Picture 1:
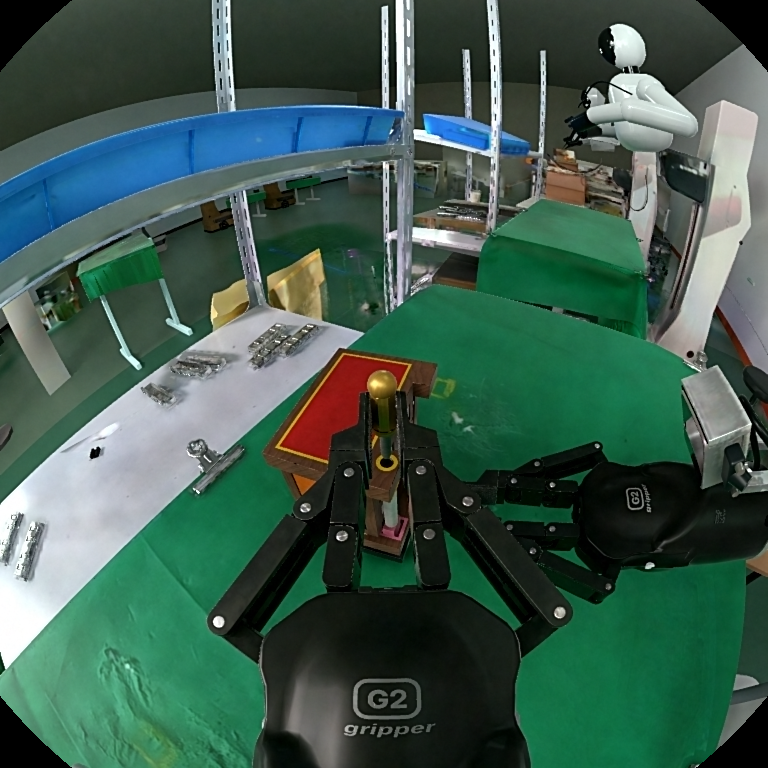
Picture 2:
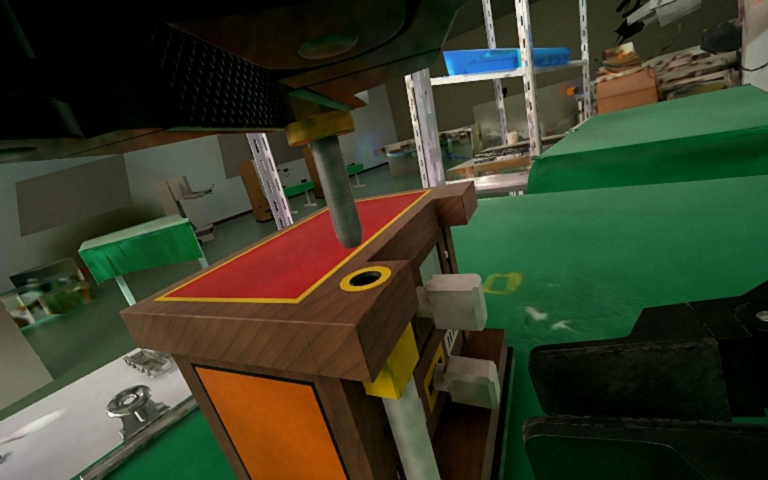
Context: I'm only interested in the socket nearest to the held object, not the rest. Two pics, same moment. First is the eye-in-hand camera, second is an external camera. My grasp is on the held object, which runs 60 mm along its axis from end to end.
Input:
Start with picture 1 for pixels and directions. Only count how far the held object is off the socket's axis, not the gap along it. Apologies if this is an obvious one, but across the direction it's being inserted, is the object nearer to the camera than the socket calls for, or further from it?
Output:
nearer
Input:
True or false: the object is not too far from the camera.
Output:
True
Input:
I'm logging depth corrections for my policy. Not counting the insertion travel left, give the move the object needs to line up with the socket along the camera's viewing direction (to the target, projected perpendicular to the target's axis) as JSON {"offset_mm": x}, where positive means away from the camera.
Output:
{"offset_mm": 3}
